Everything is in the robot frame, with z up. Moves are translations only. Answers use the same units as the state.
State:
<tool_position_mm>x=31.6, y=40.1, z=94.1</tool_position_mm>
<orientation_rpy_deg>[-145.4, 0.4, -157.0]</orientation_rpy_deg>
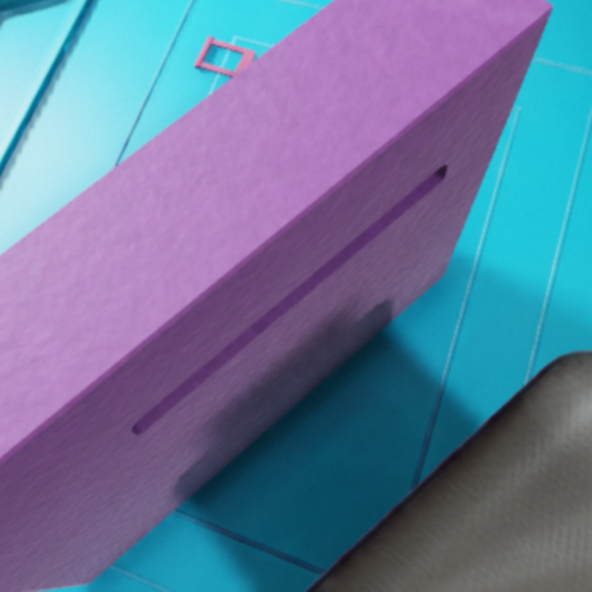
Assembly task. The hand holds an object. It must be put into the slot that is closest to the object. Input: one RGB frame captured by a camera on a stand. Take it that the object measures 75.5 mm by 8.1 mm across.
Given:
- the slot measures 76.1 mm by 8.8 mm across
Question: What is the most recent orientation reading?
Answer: [-145.4, 0.4, -157.0]
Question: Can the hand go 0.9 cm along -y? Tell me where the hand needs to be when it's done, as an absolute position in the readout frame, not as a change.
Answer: x=31.6, y=31.1, z=94.1
